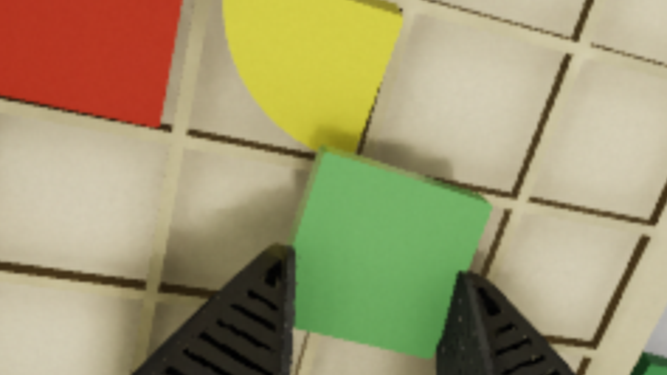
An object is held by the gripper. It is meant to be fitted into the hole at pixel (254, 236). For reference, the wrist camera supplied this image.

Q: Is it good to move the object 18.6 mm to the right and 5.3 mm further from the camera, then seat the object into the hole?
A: No. That move goes the wrong way. Tilt the object's tail end 3° to the left and 9° further from the camera, pivoting on its leading end. Twist it 6° anticlockwise, as seen from its tail end. Move the object 18.6 mm to the left and 5.3 mm further from the camera. Then slide it straight in.
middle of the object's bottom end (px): (375,251)
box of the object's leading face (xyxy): [264, 143, 483, 346]
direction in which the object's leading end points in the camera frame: [-0.26, -0.34, 0.90]
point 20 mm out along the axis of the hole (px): (258,300)
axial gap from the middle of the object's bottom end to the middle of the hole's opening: 20.3 mm
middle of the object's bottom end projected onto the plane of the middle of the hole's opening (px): (357,192)
